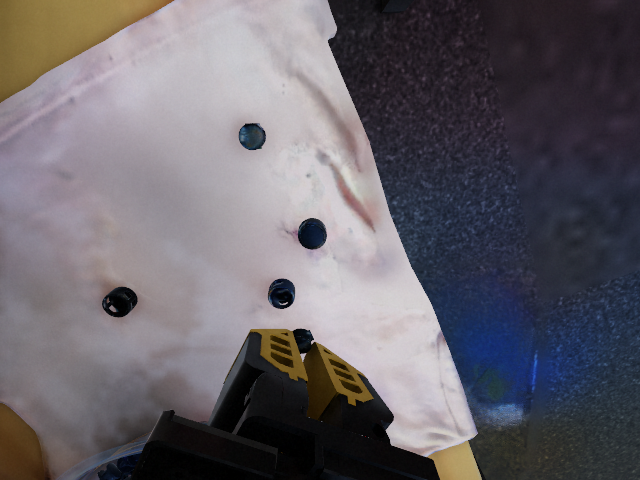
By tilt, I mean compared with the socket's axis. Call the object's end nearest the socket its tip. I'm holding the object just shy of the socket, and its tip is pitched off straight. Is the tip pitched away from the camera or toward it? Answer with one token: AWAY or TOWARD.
TOWARD

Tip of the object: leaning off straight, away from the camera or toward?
Toward

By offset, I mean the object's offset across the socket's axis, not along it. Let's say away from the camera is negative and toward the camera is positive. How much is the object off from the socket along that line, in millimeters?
-18.0 mm

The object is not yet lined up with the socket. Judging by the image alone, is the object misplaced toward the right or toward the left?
Toward the right
